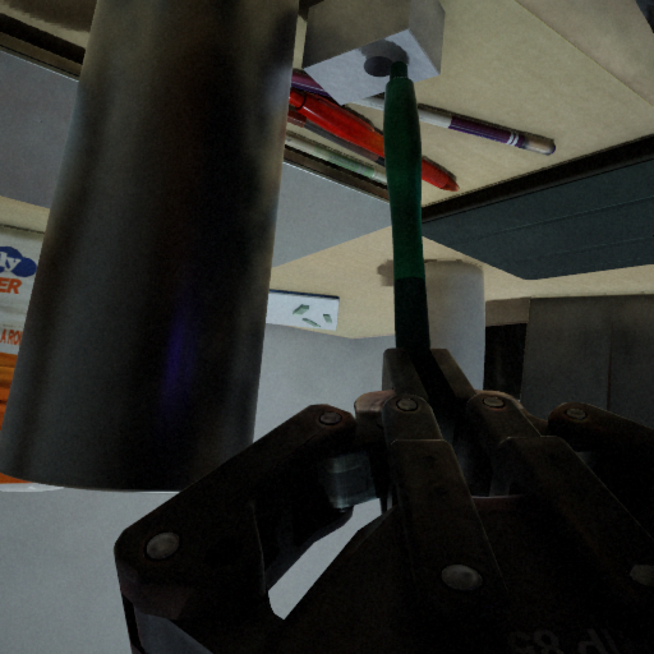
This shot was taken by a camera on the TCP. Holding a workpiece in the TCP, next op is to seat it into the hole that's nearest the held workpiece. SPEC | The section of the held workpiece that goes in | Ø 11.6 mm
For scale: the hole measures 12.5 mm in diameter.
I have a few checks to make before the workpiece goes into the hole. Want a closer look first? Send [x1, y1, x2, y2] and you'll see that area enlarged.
[330, 20, 490, 180]
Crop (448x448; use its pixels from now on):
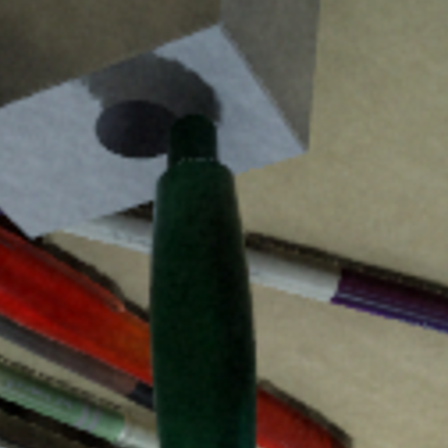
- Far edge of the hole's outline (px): (136, 159)
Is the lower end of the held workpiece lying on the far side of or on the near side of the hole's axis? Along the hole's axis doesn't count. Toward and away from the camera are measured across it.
Near side
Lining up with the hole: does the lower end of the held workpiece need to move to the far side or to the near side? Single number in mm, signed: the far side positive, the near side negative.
+3.1
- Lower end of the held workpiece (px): (191, 127)
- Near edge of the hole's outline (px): (140, 100)
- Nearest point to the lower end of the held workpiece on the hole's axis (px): (137, 138)
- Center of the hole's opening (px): (138, 130)
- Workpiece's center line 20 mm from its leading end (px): (197, 253)
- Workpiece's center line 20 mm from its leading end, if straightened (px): (179, 260)
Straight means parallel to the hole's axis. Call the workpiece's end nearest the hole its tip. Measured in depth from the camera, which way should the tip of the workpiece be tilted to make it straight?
Toward the camera
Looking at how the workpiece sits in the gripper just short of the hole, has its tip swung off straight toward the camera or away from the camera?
Its tip has swung 5° away from the camera.
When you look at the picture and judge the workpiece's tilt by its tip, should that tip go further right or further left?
The tip should go further right.
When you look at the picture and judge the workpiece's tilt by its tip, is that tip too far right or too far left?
The tip is too far left.
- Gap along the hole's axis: 1.3 mm
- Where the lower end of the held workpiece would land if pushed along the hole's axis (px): (192, 119)
